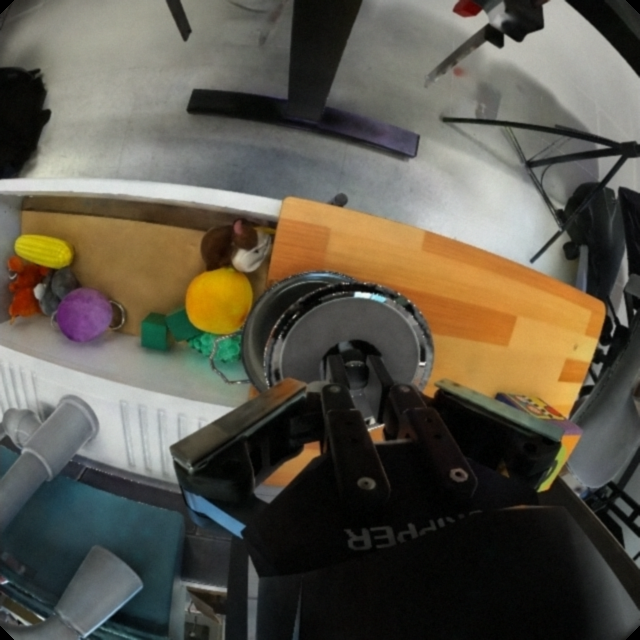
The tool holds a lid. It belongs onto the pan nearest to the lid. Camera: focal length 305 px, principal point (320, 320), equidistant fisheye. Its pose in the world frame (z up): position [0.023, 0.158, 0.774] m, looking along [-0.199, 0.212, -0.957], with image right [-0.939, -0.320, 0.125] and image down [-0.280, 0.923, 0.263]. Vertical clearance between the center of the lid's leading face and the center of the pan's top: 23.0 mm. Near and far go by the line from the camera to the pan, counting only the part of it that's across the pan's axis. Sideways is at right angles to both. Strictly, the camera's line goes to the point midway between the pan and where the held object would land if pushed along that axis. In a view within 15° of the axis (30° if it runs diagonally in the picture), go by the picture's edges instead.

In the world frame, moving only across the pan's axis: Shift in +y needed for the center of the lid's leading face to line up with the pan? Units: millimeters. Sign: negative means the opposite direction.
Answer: 3

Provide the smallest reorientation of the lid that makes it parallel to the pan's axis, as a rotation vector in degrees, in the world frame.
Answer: [6, -3, 0]

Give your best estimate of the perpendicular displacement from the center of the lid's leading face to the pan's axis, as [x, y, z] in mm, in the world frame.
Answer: [15.4, 3.0, 0.0]

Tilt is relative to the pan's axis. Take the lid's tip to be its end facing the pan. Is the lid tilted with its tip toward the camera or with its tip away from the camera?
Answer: It's tilted 2° with its tip toward the camera.

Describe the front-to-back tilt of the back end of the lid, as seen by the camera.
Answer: Leaning away from the camera

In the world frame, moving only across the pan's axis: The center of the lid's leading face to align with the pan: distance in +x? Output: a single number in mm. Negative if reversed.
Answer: 15

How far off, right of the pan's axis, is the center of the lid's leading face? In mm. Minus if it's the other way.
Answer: 14

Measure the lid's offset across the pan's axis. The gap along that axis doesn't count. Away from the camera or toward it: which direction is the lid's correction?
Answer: Toward the camera.

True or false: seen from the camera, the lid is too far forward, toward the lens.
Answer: False

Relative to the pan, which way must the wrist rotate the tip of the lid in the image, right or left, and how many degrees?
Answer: Left, 6 degrees
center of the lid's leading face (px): (351, 366)
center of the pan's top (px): (319, 349)
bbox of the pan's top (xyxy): [239, 270, 394, 416]
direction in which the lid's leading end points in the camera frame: [-0.05, -0.34, 0.94]
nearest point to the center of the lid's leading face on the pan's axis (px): (324, 364)
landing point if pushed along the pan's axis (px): (343, 351)
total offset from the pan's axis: 16 mm
